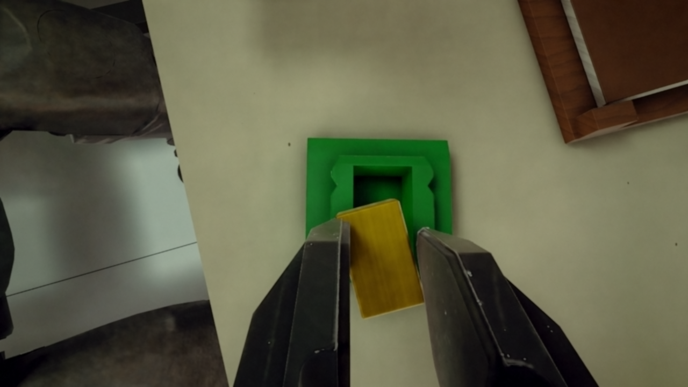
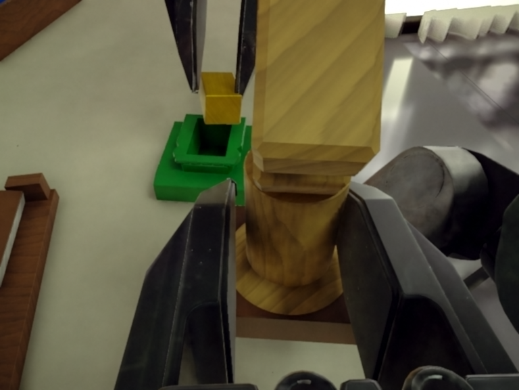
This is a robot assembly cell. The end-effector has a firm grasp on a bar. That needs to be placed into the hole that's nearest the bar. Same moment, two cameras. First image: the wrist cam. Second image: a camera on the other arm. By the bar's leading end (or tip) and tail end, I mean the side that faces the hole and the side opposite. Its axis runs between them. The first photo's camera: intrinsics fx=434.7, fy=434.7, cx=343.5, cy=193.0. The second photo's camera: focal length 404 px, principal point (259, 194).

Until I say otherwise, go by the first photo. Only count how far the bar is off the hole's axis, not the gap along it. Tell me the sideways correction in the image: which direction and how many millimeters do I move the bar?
Right, 3 mm
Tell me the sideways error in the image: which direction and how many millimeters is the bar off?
Left, 3 mm
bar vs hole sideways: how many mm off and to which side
3 mm, left
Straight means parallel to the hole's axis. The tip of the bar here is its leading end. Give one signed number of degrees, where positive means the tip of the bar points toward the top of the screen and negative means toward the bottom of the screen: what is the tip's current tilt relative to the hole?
7.6
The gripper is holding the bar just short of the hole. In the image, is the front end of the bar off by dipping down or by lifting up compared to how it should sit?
up
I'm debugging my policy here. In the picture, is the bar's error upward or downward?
Downward
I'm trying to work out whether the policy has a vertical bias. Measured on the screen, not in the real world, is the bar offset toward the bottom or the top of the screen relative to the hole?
Bottom
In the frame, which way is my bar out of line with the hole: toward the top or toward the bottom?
bottom
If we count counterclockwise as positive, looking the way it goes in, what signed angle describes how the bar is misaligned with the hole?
15.4°
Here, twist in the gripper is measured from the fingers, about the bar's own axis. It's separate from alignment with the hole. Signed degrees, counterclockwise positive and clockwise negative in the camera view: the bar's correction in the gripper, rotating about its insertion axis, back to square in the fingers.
-15.6°
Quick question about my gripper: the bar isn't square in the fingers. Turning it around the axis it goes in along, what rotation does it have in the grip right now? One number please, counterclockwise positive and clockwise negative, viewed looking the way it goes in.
15.6°
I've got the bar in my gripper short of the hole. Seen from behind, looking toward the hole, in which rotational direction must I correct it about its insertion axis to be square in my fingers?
Clockwise
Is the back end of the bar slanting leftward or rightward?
It slants leftward.
